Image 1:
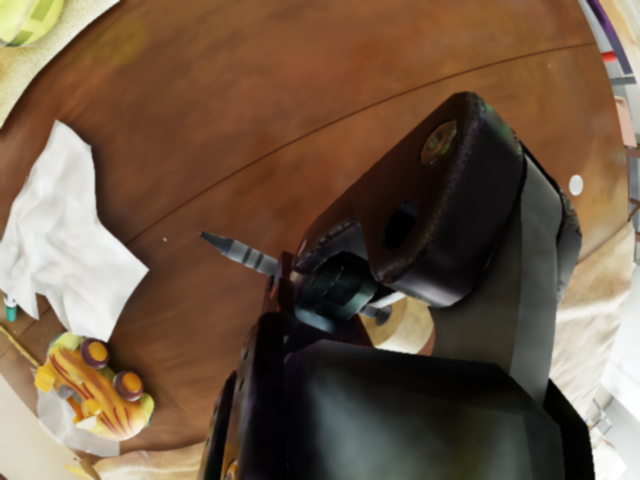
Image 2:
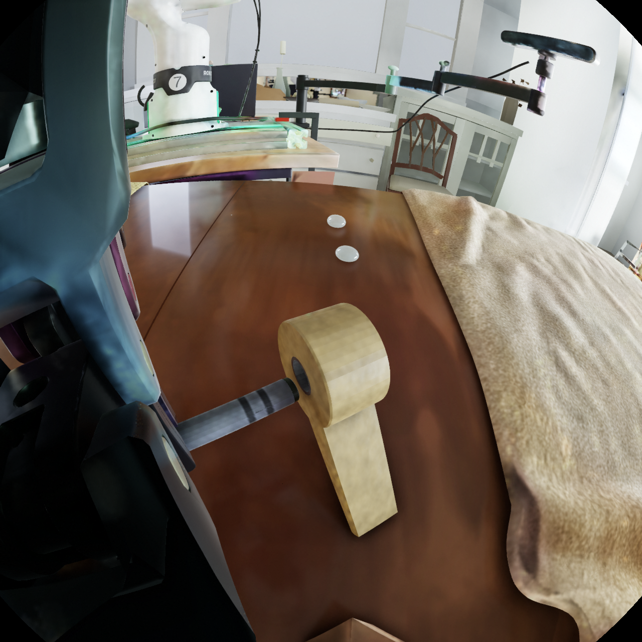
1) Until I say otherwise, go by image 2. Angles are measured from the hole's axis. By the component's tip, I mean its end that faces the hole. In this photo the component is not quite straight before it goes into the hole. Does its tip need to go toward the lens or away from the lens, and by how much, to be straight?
Toward the lens, 5°

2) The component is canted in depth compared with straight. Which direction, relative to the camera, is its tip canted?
Away from the camera

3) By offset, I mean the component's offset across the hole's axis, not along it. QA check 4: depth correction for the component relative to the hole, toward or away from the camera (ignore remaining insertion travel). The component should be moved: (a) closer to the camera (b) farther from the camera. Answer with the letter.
a

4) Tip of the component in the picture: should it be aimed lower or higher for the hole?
lower

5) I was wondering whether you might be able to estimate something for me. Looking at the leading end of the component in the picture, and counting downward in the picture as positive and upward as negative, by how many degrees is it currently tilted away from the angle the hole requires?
-3°

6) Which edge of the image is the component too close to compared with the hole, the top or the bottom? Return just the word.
bottom
